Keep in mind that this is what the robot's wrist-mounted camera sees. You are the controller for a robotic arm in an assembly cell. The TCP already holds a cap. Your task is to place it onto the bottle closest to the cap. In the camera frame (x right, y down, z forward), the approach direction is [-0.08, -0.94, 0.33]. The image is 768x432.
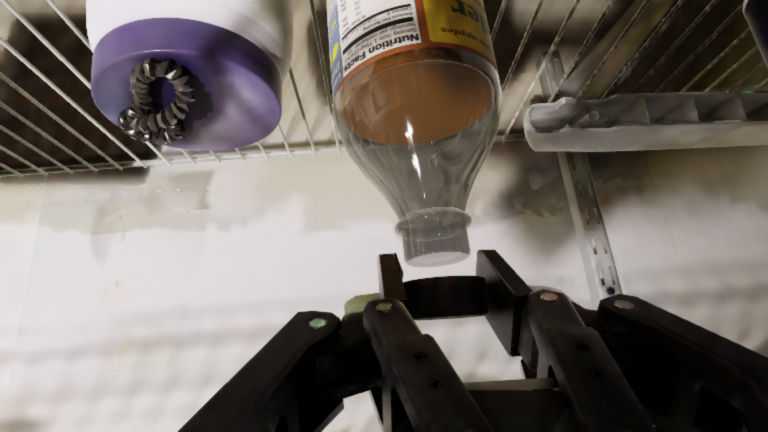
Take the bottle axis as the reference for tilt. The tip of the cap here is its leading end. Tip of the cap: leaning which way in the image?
Right
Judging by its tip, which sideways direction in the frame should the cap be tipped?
Left
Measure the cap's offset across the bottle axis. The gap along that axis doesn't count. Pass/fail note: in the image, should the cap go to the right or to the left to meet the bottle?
To the left
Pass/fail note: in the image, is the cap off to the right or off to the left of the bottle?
Off to the right
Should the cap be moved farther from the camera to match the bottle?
Yes
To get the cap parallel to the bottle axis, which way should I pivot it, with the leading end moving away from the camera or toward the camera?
away
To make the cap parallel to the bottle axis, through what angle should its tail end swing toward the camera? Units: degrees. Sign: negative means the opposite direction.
4
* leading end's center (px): (442, 281)
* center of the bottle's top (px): (437, 260)
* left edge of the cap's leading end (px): (400, 284)
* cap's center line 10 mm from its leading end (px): (445, 309)
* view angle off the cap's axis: 84 degrees
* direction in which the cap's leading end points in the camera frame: [-0.06, -0.96, 0.26]
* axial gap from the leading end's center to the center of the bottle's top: 8.6 mm
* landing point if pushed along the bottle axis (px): (439, 258)
